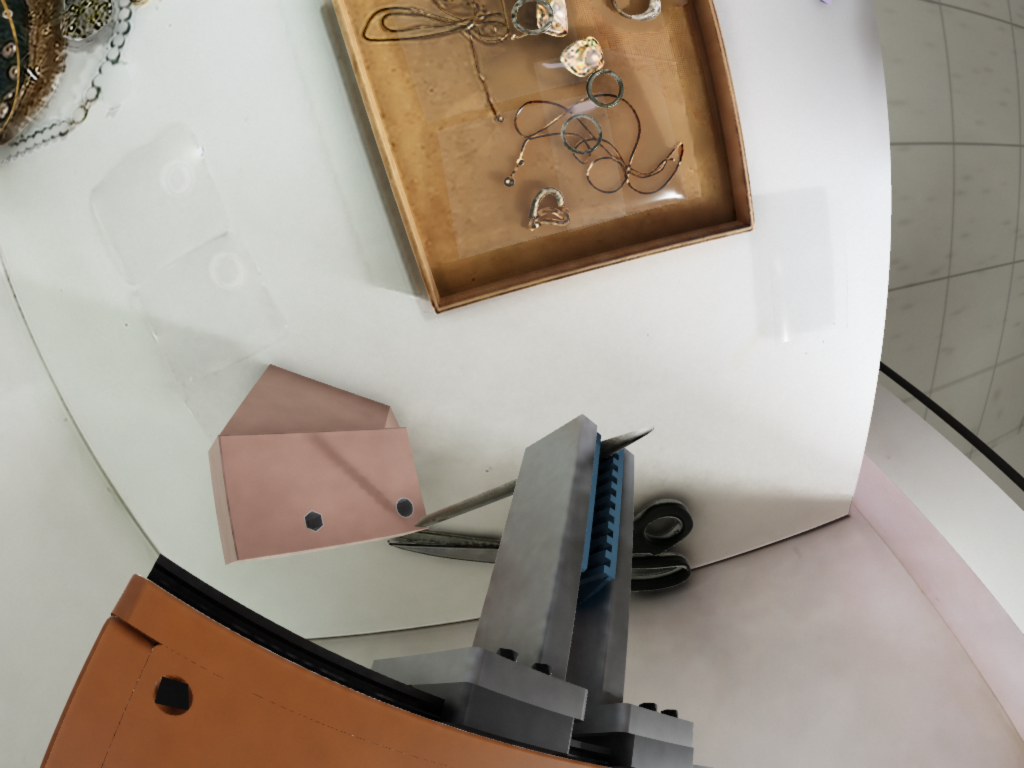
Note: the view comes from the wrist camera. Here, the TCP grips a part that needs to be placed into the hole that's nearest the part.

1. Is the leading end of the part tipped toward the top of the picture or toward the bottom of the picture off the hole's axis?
Down
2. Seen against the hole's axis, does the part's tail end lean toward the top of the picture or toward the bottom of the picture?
Up
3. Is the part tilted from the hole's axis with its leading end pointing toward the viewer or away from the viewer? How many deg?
3° away
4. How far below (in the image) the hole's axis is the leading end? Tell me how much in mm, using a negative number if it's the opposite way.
8.6
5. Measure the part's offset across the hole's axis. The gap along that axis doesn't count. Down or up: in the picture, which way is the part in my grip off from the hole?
down
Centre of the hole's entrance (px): [404, 507]
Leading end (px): [415, 525]
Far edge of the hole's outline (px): [412, 505]
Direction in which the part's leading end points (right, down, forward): [-0.61, 0.40, 0.68]
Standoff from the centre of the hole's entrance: 2.5 mm
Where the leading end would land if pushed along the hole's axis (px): [412, 526]
